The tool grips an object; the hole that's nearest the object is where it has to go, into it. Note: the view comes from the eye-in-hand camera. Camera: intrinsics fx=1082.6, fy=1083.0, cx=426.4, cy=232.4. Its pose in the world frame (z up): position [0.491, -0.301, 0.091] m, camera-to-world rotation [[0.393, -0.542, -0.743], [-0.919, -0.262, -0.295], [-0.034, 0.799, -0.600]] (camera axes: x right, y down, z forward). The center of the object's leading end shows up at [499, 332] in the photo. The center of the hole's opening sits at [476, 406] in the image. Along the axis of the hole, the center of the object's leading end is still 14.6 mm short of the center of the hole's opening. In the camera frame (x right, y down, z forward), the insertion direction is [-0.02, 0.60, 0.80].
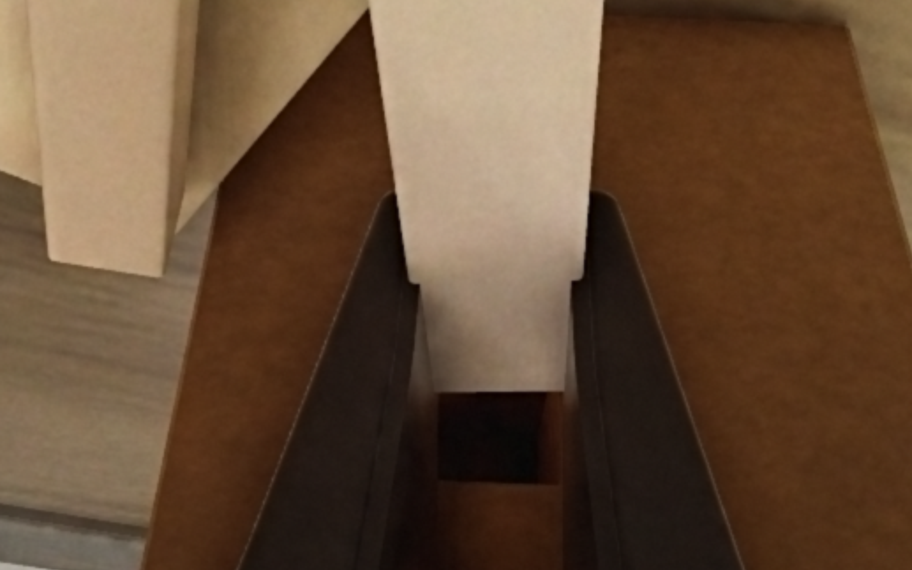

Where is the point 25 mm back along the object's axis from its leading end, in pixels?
[490, 75]
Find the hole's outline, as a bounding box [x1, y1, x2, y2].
[387, 333, 562, 486]
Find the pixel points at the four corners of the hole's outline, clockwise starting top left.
[397, 333], [557, 341], [562, 486], [387, 478]
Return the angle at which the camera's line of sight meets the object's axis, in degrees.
32°
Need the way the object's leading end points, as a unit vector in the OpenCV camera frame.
[0.07, 0.61, 0.79]
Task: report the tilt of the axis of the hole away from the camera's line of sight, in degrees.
28°
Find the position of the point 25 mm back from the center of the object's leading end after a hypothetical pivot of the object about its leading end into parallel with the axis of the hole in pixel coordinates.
[534, 79]
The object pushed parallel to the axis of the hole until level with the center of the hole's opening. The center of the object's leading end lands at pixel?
[486, 427]
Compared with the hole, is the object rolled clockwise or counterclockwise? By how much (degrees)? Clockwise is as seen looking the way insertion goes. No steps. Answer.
counterclockwise, 1°
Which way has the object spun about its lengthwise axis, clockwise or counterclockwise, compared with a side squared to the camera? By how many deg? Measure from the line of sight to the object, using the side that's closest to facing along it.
clockwise, 1°
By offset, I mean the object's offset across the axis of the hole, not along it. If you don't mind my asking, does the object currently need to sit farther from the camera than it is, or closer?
farther
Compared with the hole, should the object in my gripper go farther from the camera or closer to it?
It should go farther from the camera.
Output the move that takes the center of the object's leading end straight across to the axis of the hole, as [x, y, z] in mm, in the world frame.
[-0.3, 0.7, -1.8]
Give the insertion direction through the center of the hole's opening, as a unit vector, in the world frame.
[-0.93, -0.38, 0.00]
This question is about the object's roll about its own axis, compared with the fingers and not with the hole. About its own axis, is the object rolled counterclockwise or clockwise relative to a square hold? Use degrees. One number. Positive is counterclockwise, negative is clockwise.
1
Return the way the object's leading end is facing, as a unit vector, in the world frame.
[-0.89, -0.46, 0.01]
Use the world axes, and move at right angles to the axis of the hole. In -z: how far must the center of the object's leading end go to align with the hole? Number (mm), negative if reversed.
1.8
